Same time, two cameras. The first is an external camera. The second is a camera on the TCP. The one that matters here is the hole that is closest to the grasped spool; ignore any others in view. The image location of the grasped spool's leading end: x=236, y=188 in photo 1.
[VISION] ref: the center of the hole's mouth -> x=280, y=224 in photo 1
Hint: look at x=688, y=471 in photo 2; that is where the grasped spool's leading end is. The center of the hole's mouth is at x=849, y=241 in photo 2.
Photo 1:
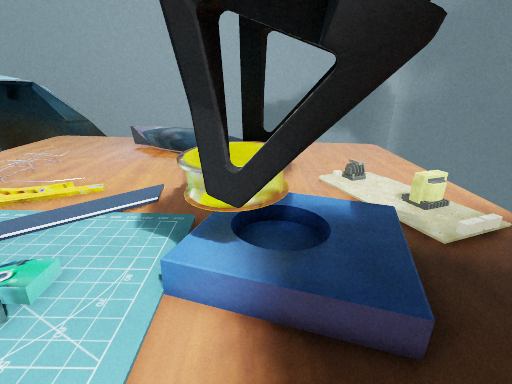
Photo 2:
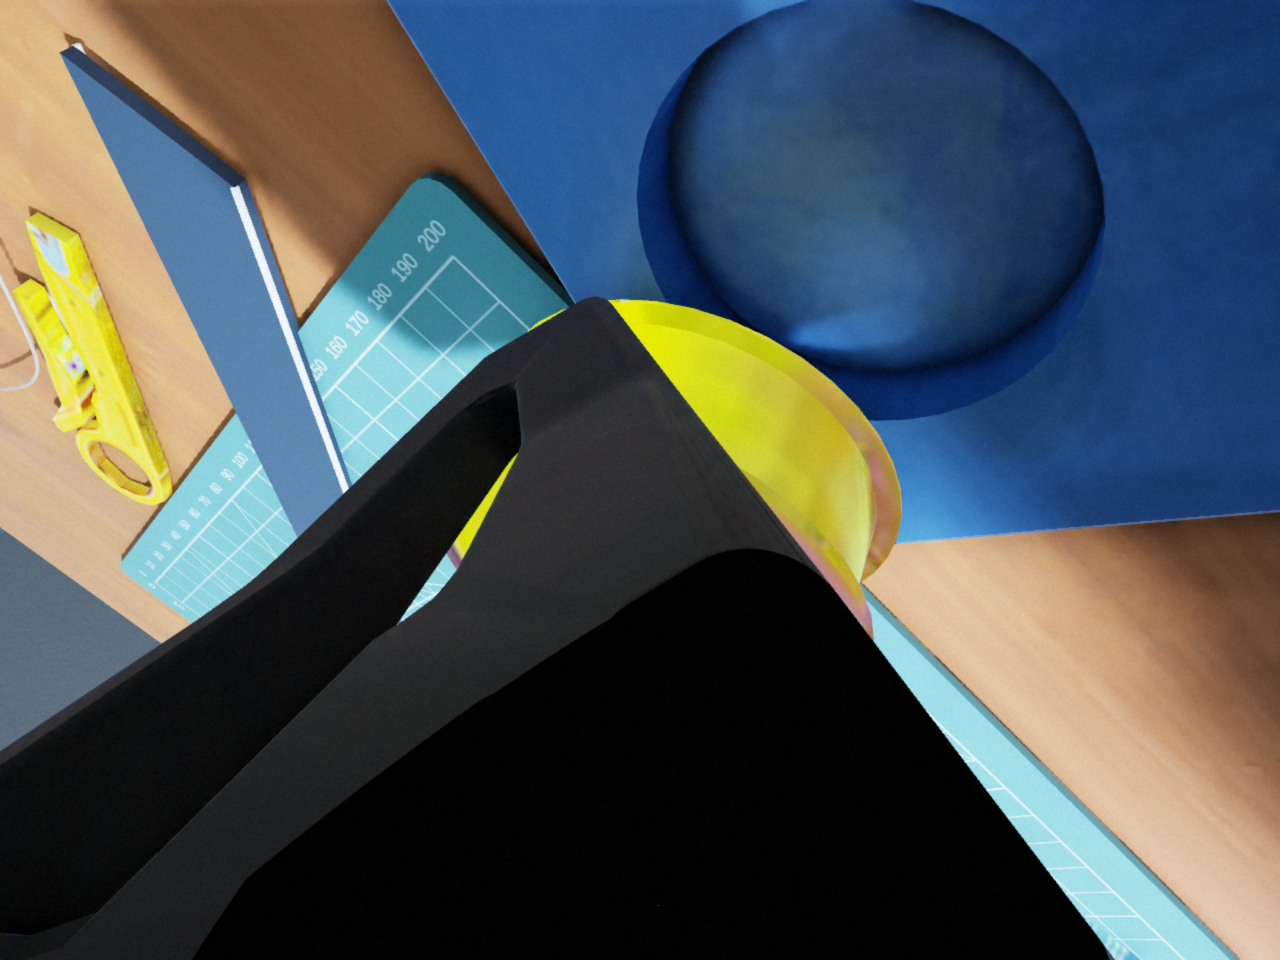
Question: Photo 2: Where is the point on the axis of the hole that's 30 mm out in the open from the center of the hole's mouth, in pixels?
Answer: x=772, y=411
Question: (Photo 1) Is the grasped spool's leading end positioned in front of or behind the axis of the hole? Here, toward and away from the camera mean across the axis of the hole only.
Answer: In front
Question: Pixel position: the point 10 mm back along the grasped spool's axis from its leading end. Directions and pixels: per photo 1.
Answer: x=235, y=167
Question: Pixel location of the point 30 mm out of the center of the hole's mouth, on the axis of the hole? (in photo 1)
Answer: x=284, y=167
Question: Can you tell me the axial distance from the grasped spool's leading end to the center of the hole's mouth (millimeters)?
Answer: 21.1 mm
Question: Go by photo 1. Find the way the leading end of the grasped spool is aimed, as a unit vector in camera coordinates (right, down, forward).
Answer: [0.04, 0.92, 0.39]
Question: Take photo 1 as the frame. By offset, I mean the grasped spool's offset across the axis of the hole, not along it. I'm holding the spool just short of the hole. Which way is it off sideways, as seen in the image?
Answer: Left.
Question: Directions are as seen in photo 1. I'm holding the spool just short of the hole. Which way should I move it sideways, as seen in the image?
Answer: Right.
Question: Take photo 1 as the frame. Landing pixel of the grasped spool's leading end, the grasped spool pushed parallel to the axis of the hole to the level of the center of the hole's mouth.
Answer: x=236, y=228
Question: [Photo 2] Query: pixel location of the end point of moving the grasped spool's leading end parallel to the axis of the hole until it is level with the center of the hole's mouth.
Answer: x=744, y=362
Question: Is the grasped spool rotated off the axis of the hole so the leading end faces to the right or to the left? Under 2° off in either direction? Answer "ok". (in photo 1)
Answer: Right
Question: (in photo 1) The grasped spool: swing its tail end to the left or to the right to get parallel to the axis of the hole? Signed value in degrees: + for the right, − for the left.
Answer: 4
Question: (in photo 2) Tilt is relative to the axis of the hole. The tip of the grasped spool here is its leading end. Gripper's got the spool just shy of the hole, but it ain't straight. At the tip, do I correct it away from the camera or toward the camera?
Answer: Away
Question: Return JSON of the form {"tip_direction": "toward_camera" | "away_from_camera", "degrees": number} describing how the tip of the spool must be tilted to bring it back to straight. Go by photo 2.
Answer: {"tip_direction": "away_from_camera", "degrees": 5}
